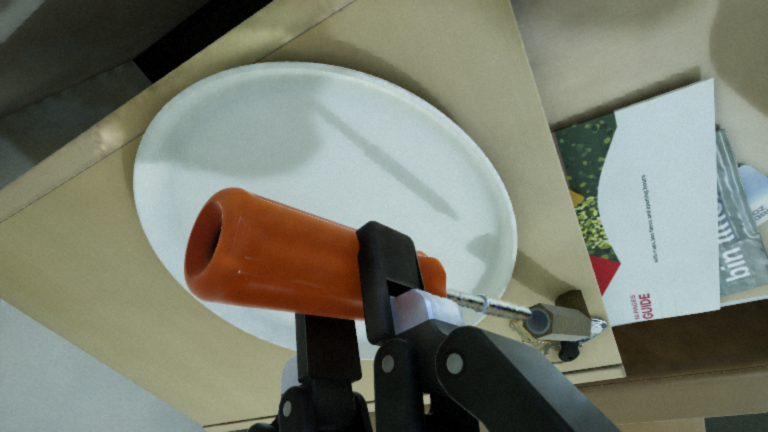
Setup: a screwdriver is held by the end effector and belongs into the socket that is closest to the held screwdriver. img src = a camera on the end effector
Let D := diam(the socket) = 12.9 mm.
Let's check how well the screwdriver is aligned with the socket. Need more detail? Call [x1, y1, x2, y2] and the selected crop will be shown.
[490, 280, 590, 380]
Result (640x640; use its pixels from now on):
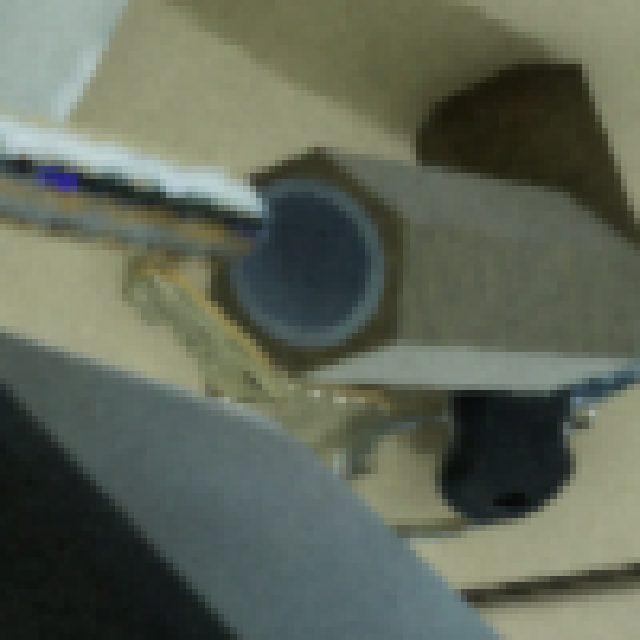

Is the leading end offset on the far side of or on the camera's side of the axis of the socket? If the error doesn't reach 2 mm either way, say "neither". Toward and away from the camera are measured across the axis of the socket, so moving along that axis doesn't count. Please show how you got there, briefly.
Leading end at (265, 228), socket at (304, 261)
Gap along the axis ≈ 16.4 mm
Pushed straight in, it lands at (348, 239)
Its miss has a component of 44.2 px towards the camera
Scale that way ≈ 10.16 px/mm
Offset = 44.2 / 10.16 = 4.4 mm
Final answer: Camera's side

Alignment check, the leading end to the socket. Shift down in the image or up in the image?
Down

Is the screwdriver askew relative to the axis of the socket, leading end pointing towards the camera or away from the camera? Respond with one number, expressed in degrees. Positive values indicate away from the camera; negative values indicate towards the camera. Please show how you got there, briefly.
Leading end at (265, 228)
30 mm back along its center line: (109, 191)
If it were straight, that would be at (91, 204)
The difference has a component of 16.7 px towards the camera
At about 10.89 px/mm, that's 16.7 / 10.89 = 1.5 mm
Its back end leans asin(1.5 / 30) = 3° that way, so its leading end points away from the camera
Final answer: 3

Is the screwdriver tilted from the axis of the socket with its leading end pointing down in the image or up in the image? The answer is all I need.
Down

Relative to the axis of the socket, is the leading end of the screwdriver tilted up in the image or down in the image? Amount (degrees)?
Down, 2 degrees
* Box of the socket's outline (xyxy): [241, 193, 369, 331]
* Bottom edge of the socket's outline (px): (301, 330)
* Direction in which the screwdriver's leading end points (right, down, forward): [0.69, 0.28, 0.67]
